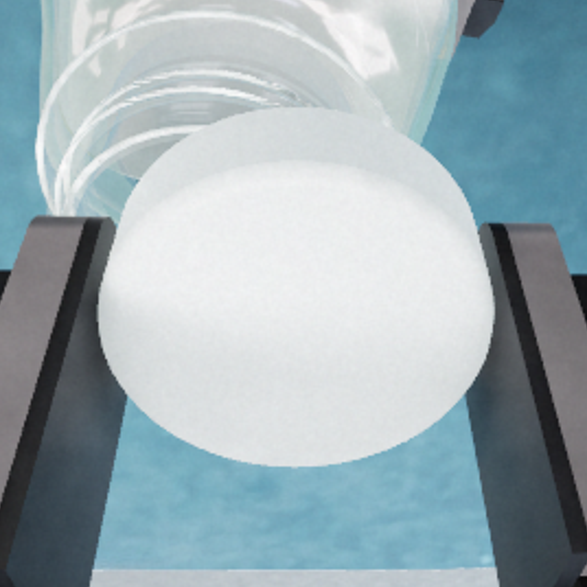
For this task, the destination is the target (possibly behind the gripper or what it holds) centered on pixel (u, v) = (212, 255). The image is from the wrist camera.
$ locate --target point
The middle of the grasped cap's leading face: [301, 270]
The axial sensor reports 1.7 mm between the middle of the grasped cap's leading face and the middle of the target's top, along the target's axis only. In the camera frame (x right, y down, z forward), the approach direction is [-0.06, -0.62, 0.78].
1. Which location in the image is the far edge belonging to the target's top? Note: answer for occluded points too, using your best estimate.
[205, 359]

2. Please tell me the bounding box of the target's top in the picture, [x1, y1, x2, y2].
[59, 125, 360, 359]

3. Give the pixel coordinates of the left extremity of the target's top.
[55, 239]

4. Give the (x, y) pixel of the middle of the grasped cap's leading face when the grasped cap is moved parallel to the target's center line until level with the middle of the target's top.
[301, 260]

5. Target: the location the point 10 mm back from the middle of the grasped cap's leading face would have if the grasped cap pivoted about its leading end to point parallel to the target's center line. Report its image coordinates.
[299, 334]

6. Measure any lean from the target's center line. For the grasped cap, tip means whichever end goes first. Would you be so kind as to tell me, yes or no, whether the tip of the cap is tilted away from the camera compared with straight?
Yes

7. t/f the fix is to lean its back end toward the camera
false

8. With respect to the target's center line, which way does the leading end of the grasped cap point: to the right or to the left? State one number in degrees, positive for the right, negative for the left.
-1
